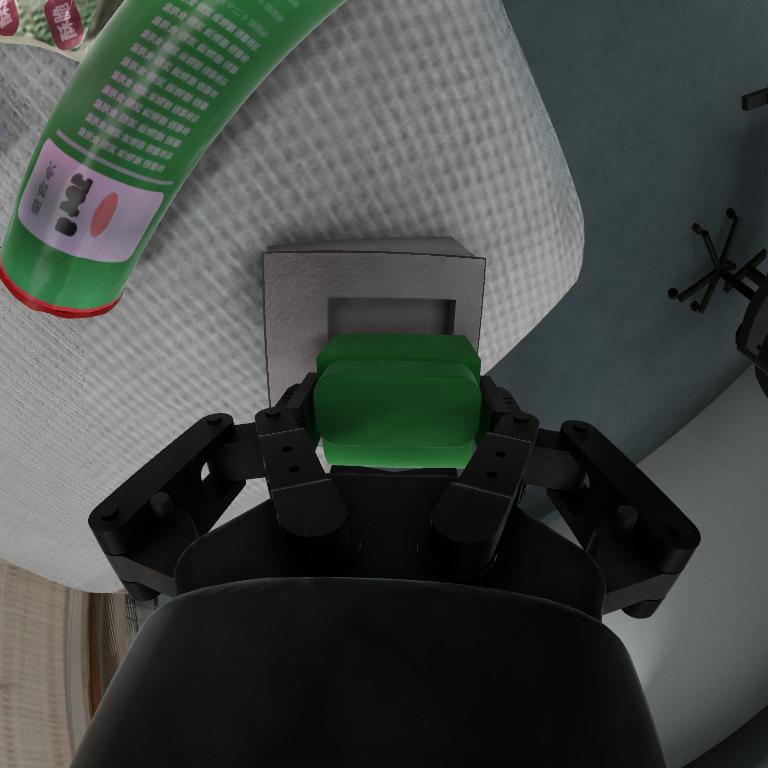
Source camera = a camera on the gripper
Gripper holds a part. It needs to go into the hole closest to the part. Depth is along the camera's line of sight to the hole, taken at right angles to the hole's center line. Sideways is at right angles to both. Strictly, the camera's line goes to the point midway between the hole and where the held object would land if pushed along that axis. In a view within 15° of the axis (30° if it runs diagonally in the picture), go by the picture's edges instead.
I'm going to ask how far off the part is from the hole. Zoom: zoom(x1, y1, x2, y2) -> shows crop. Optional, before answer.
zoom(210, 240, 530, 560)
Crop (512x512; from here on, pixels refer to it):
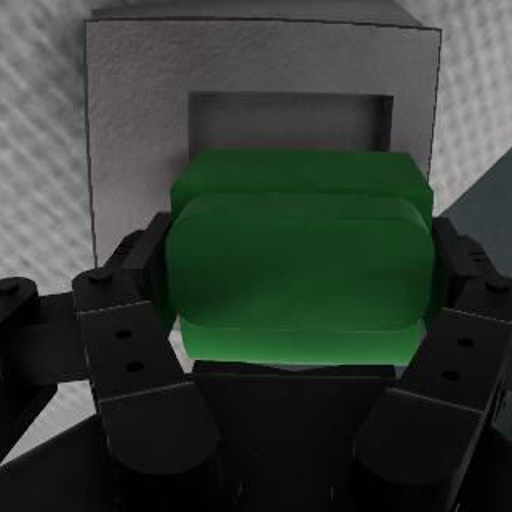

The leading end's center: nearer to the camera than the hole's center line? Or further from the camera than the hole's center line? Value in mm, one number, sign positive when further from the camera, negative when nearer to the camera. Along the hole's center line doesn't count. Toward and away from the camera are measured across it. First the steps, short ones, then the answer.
Leading end at (303, 245), hole at (289, 188)
Gap along the axis ≈ 11.7 mm
Pushed straight in, it lands at (297, 231)
Its miss has a component of 42.6 px further from the camera
Scale that way ≈ 2.99 px/mm
Offset = 42.6 / 2.99 = 14.2 mm
So: +14.2

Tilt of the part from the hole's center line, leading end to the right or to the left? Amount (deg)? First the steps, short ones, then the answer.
Leading end at (303, 245)
50 mm back along its center line: (298, 328)
If it were straight, that would be at (338, 326)
The difference has a component of 36.7 px to the left
At about 4.43 px/mm, that's 36.7 / 4.43 = 8.3 mm
Its rear end leans asin(8.3 / 50) = 10° that way, so its leading end points to the right
So: 10° right

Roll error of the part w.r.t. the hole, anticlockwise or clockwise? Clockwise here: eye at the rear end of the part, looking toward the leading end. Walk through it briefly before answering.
Across its leading end, its midline runs from (203, 243) to (403, 246)
Matched to the hole, that would run from (203, 239) to (403, 250)
So it's rolled about 2° anticlockwise
So: Anticlockwise

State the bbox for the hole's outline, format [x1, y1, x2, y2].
[188, 91, 393, 277]

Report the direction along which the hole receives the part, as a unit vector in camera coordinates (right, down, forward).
[-0.12, -0.35, 0.93]

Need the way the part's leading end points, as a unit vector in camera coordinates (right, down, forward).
[0.06, -0.35, 0.93]

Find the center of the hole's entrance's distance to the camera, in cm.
18.8 cm
